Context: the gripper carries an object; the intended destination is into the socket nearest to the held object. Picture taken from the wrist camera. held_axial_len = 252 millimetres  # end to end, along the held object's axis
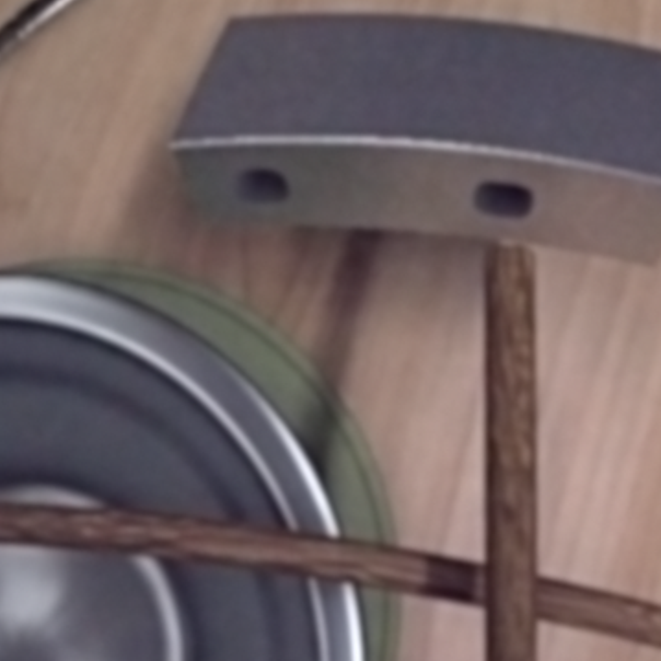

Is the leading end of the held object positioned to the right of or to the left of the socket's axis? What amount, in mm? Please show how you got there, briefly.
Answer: Leading end at (509, 256), socket at (503, 200)
Gap along the axis ≈ 11.8 mm
Pushed straight in, it lands at (518, 201)
Its miss has a component of 15.2 px to the right
Scale that way ≈ 6.59 px/mm
Offset = 15.2 / 6.59 = 2.3 mm
So: 2.3 mm right
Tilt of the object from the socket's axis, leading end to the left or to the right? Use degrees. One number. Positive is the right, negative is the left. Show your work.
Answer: Leading end at (509, 256)
50 mm back along its center line: (510, 564)
If it were straight, that would be at (463, 562)
The difference has a component of 45.9 px to the right
At about 7.63 px/mm, that's 45.9 / 7.63 = 6.0 mm
Its rear end leans asin(6.0 / 50) = 7° that way, so its leading end points to the left
So: -7
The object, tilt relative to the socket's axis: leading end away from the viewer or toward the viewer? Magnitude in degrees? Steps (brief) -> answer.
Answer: If it were straight, the object would be seen about 54° from end-on
It's seen about 53° from end-on
Its rear end leans 54 - 53 = 1° toward the viewer, so its leading end points away from the viewer
So: 1° away
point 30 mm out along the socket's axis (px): (477, 353)
